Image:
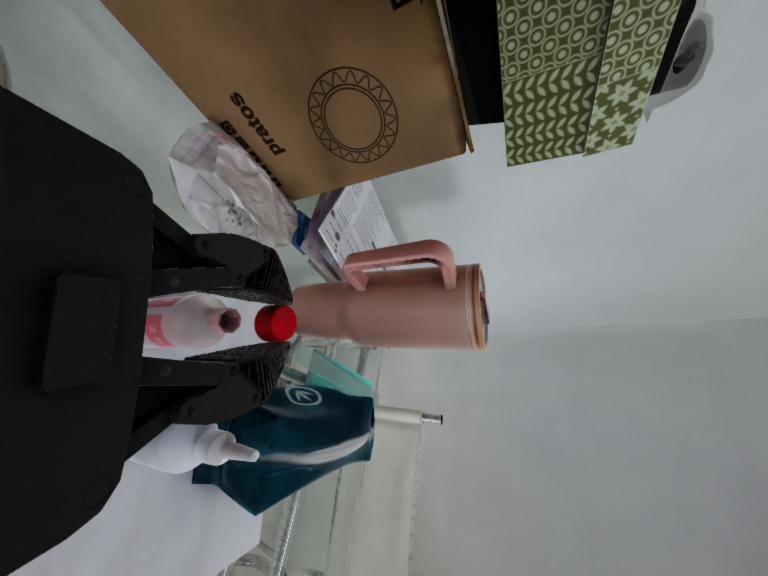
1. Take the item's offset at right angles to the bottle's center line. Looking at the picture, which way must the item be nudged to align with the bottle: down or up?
Up
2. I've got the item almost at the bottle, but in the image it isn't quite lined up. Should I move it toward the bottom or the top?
top
